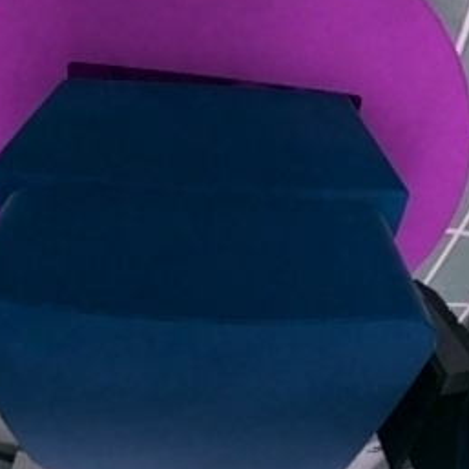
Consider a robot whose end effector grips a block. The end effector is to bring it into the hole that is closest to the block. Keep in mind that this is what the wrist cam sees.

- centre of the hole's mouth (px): (201,197)
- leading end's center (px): (197,205)
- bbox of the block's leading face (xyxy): [59, 77, 348, 294]
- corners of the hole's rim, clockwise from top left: (66,60), (363,95), (301,292), (86,264)
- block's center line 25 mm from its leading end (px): (193,279)
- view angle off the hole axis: 39 degrees
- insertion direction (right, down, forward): [0.07, -0.49, 0.87]
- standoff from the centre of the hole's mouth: 4.6 mm
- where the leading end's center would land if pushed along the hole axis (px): (199,194)
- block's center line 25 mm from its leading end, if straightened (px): (185,283)
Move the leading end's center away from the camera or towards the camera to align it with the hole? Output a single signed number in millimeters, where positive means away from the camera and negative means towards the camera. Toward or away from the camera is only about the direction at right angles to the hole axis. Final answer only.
1.0
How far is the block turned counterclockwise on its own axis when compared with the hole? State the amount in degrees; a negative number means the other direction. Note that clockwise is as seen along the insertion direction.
2
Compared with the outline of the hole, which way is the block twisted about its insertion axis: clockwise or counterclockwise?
It's twisted counterclockwise.
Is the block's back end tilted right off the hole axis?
yes
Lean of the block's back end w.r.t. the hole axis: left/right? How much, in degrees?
right, 3 degrees
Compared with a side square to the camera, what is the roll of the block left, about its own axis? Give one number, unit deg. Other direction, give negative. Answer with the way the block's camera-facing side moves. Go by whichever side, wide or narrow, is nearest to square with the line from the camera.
1
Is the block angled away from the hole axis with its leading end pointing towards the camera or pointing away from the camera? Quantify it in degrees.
away, 4 degrees
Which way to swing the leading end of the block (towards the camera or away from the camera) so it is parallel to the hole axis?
towards
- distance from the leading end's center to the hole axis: 1.2 mm
